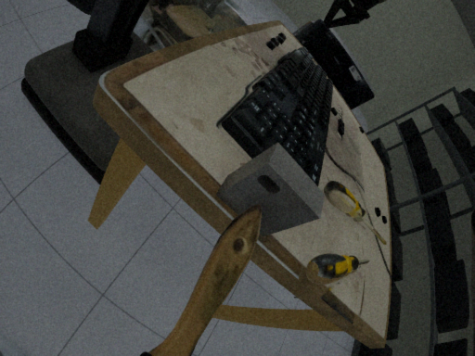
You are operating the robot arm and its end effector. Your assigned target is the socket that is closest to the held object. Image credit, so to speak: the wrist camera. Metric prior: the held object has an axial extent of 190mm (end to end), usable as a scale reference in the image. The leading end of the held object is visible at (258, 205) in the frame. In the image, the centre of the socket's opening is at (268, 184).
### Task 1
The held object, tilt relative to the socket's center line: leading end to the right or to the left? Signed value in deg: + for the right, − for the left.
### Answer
3
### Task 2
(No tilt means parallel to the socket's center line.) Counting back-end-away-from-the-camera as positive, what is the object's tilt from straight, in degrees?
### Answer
3 degrees
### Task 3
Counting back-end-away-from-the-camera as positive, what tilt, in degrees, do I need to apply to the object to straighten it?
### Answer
-3 degrees
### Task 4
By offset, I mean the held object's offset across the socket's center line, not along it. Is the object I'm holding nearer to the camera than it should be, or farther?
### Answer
It's farther than it should be.
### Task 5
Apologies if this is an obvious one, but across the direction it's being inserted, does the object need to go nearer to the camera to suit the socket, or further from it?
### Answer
nearer
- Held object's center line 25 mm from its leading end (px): (242, 235)
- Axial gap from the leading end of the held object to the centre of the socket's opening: 11.7 mm
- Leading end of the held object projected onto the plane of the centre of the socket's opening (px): (263, 193)
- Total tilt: 4°
